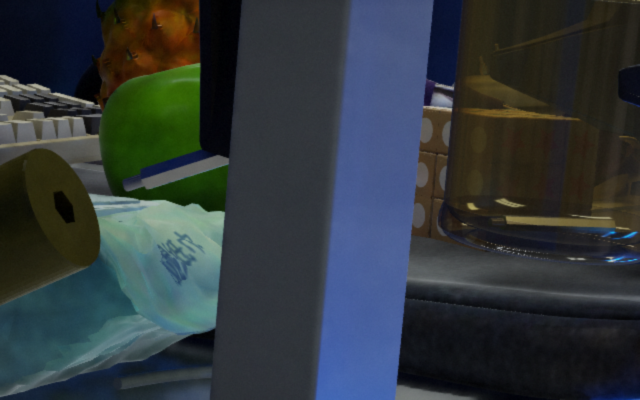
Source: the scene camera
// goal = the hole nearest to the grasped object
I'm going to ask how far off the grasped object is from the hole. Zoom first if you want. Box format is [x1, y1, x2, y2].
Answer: [0, 110, 260, 370]
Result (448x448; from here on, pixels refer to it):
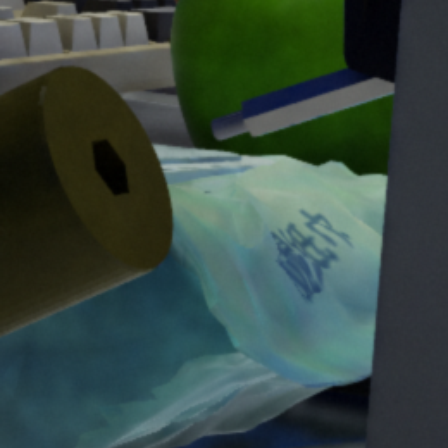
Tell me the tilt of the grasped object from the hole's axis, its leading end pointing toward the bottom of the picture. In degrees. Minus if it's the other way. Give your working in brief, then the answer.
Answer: Leading end at (214, 130)
20 mm back along its center line: (355, 85)
If it were straight, that would be at (346, 70)
The difference has a component of 17.2 px toward the bottom of the picture
At about 7.82 px/mm, that's 17.2 / 7.82 = 2.2 mm
Its tail end leans asin(2.2 / 20) = 6° that way, so its leading end points toward the top of the picture
Answer: -6
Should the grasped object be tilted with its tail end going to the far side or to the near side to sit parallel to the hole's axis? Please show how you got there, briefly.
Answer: Leading end at (214, 130)
20 mm back along its center line: (355, 85)
If it were straight, that would be at (346, 70)
The difference has a component of 3.6 px to the far side
At about 2.73 px/mm, that's 3.6 / 2.73 = 1.3 mm
Its tail end leans asin(1.3 / 20) = 4° that way, so its leading end points to the near side
Answer: near side
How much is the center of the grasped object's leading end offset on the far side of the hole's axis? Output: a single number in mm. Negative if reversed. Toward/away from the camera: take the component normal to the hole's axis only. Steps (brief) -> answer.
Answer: Leading end at (214, 130), hole at (110, 167)
Gap along the axis ≈ 14.3 mm
Pushed straight in, it lands at (123, 171)
Its miss has a component of 10.1 px to the far side
Scale that way ≈ 3.42 px/mm
Offset = 10.1 / 3.42 = 3.0 mm
Answer: 3.0
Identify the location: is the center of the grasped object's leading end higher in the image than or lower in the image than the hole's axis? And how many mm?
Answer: 1.3 mm lower
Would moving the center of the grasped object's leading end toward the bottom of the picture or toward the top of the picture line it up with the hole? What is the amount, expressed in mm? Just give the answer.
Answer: 1.3 mm up
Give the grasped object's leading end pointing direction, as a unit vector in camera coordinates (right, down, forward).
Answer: [-0.93, 0.29, 0.22]
